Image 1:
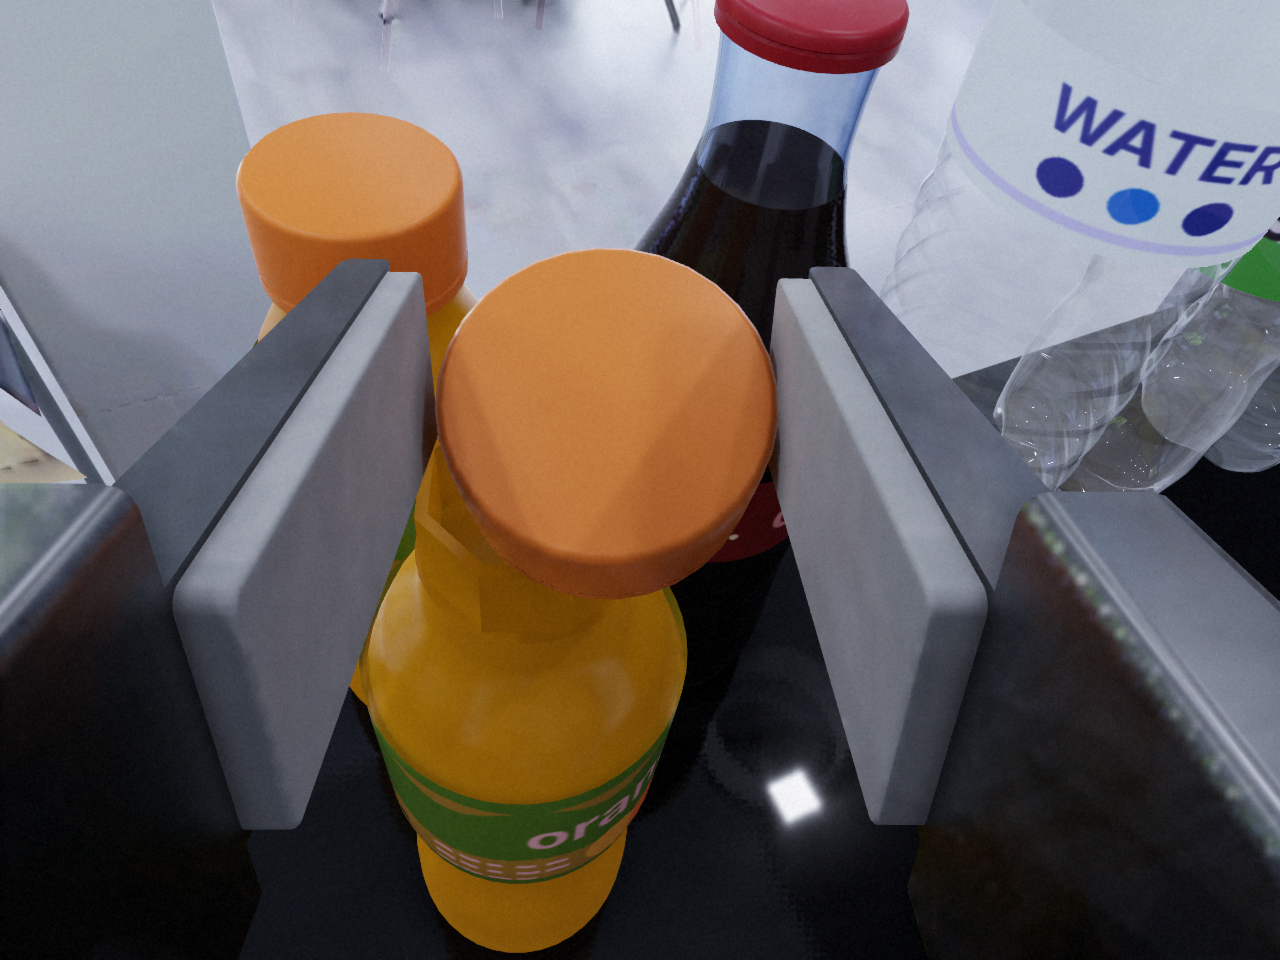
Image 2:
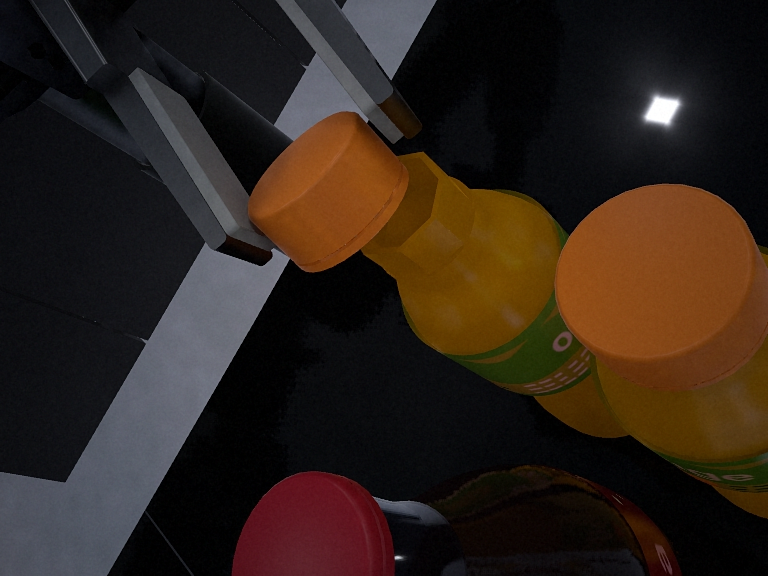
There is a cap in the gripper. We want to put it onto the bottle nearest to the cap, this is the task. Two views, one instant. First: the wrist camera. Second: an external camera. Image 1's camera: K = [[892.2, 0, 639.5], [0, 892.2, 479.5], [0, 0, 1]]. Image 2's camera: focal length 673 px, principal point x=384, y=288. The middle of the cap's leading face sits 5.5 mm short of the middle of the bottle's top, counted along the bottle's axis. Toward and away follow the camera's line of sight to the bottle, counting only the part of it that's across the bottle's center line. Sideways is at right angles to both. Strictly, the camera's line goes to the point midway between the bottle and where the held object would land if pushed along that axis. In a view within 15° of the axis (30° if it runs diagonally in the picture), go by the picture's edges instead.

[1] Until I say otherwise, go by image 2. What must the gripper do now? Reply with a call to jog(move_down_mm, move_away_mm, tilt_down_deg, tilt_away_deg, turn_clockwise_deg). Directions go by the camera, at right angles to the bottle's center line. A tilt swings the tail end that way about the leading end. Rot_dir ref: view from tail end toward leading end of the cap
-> jog(-8.2, -1.8, 9, -19, 0)
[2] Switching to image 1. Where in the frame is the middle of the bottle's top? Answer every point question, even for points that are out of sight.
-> x=530, y=482
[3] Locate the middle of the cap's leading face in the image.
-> x=607, y=455
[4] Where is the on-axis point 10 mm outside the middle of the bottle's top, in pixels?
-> x=531, y=425
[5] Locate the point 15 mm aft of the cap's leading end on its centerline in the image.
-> x=608, y=404
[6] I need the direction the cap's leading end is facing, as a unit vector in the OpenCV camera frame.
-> [-0.04, 0.29, 0.96]
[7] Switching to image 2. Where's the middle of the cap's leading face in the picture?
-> x=352, y=217
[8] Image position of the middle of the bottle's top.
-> x=393, y=203
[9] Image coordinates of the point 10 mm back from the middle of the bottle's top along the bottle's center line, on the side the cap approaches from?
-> x=367, y=181
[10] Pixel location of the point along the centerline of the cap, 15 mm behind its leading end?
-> x=307, y=170
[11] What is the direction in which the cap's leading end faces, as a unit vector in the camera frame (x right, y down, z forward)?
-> [0.62, 0.62, 0.48]
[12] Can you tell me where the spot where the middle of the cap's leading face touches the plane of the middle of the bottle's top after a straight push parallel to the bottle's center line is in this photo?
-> x=367, y=228
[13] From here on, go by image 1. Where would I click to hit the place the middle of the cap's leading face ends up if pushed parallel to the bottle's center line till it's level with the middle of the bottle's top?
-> x=603, y=485
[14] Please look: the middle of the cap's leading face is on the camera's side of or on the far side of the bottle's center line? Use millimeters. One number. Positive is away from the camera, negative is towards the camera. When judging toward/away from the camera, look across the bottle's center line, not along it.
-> 0
